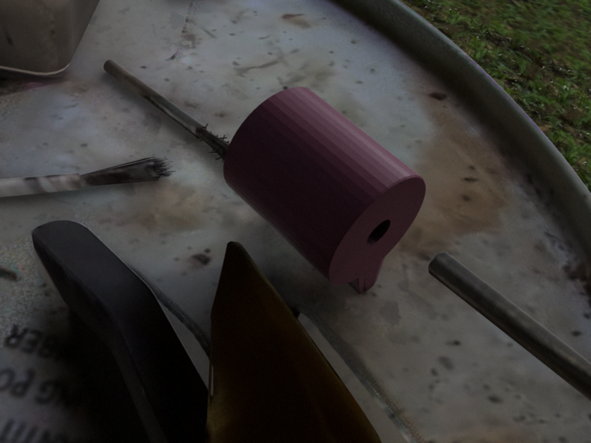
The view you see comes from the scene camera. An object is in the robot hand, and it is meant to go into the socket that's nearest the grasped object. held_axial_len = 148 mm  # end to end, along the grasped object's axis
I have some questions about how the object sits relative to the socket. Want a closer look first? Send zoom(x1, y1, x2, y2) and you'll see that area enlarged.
zoom(340, 180, 570, 410)
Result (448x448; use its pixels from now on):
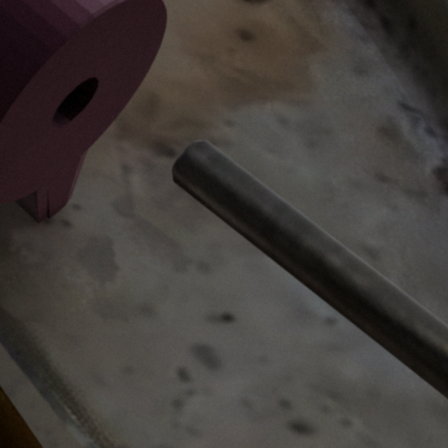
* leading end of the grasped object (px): [183, 155]
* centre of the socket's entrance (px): [75, 102]
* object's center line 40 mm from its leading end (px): [419, 351]
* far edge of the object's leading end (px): [187, 159]
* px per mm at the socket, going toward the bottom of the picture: 6.6
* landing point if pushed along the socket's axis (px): [84, 70]
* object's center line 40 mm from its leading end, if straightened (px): [417, 353]

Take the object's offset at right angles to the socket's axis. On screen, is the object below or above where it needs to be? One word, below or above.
above

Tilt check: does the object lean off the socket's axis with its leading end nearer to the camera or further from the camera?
nearer

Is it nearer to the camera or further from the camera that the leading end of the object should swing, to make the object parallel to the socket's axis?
further

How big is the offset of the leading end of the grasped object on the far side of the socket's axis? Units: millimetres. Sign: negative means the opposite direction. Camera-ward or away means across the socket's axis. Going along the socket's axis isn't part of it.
-6.3

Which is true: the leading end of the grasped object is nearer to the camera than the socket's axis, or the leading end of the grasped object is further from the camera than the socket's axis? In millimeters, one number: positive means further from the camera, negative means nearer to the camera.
-6.3
